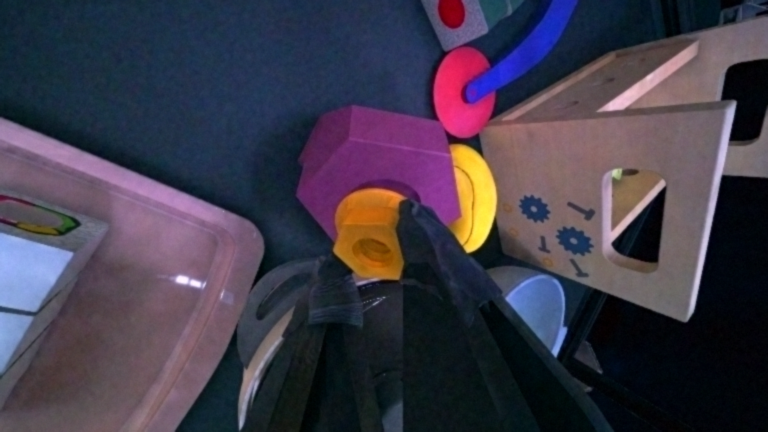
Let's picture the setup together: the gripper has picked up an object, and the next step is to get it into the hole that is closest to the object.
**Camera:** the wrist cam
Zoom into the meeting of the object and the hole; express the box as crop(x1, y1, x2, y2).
crop(220, 40, 480, 300)
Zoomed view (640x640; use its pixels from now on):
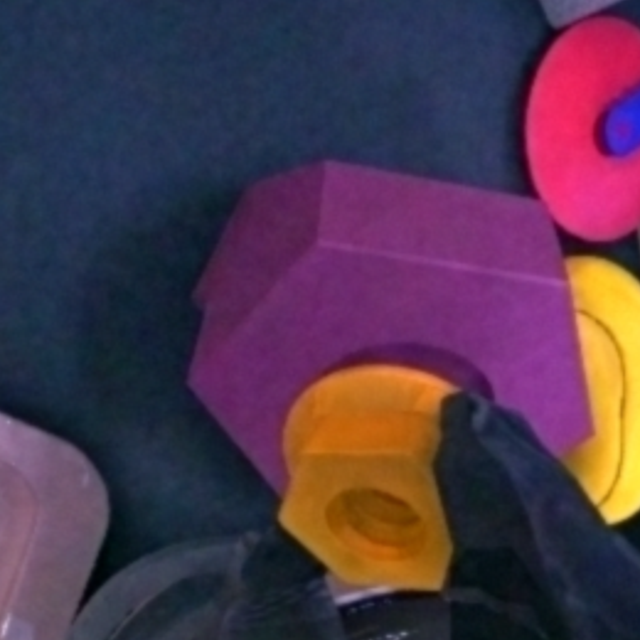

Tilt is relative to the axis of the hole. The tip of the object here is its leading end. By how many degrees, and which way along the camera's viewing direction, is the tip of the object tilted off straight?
11° away from the camera

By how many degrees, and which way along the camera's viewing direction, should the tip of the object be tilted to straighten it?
11° toward the camera

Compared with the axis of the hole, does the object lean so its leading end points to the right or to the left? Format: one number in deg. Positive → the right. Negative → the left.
15

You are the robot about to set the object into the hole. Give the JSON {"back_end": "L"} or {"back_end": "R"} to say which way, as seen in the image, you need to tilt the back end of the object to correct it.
{"back_end": "R"}

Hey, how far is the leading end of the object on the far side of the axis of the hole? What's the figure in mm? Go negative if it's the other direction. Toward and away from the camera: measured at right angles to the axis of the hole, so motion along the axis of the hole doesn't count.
-19.6

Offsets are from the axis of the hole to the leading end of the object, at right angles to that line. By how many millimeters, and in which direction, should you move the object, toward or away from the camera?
19.6 mm away from the camera

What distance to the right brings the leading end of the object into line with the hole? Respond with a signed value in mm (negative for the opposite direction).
0.7

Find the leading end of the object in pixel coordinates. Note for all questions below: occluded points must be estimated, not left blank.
[398, 463]

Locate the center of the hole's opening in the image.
[401, 412]

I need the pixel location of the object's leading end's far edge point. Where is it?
[395, 541]

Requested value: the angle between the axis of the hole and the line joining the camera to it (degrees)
48°

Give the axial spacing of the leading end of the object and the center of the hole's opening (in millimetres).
27.5 mm

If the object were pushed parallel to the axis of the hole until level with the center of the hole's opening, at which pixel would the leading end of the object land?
[396, 336]
